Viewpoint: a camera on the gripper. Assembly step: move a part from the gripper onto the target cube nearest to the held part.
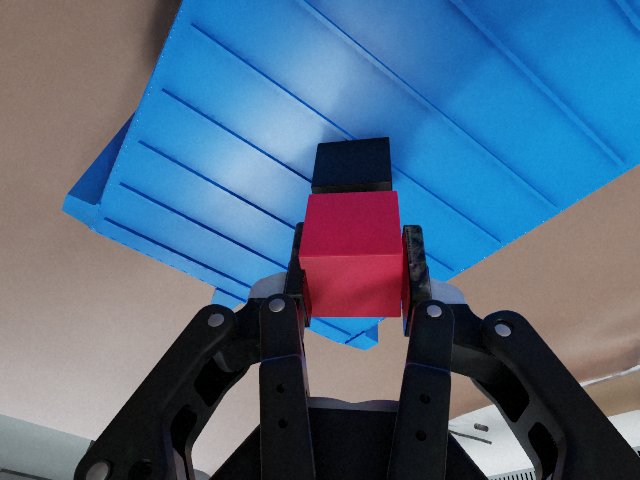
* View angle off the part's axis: 41°
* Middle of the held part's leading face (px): [354, 225]

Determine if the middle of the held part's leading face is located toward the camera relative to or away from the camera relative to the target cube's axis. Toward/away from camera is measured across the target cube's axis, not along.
Toward
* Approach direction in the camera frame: [0.08, -0.71, 0.70]

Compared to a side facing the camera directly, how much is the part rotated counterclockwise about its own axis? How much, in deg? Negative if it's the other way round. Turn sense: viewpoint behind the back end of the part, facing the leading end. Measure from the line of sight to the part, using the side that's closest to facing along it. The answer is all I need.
+5
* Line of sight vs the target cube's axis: 42°
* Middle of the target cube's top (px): [354, 214]
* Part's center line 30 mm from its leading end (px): [353, 278]
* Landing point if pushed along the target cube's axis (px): [355, 204]

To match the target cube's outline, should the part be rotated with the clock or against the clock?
against

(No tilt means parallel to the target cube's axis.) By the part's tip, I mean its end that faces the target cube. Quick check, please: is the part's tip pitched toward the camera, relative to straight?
No
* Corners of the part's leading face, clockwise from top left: [308, 193], [397, 189], [396, 253], [318, 255]
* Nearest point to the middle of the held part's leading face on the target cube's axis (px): [353, 235]
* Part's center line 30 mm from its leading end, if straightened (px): [353, 280]
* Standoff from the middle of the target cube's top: 14 mm
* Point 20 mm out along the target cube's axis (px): [353, 245]
